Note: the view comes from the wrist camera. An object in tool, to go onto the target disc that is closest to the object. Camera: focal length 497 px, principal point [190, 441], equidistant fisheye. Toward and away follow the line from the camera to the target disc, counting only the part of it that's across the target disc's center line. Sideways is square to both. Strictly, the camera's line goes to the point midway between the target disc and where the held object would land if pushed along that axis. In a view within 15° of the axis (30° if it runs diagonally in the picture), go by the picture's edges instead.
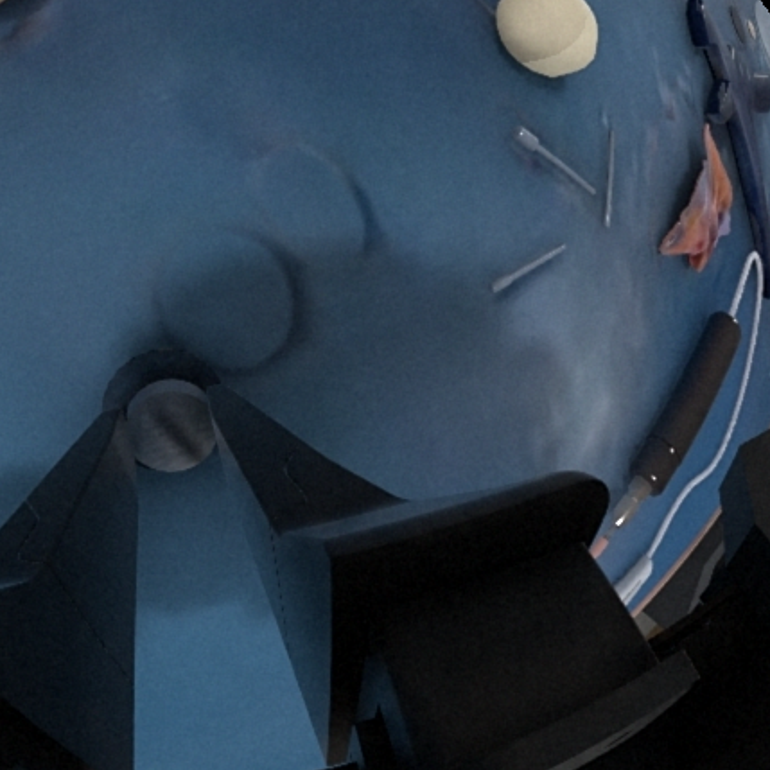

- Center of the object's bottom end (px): [170, 420]
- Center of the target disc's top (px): [165, 412]
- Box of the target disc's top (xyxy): [102, 350, 226, 469]
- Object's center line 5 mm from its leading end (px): [171, 431]
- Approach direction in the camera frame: [-0.19, -0.37, 0.91]
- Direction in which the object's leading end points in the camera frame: [-0.06, -0.52, 0.85]
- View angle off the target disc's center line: 20.1°
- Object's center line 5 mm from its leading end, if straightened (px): [174, 427]
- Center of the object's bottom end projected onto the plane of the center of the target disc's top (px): [167, 412]

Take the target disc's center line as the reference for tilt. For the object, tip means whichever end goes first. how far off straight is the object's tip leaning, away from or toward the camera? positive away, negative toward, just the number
-5.8°

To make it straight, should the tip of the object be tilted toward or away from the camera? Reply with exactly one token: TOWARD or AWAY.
AWAY

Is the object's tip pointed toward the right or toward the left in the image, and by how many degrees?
Toward the right, 10.6°
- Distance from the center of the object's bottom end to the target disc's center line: 0 mm
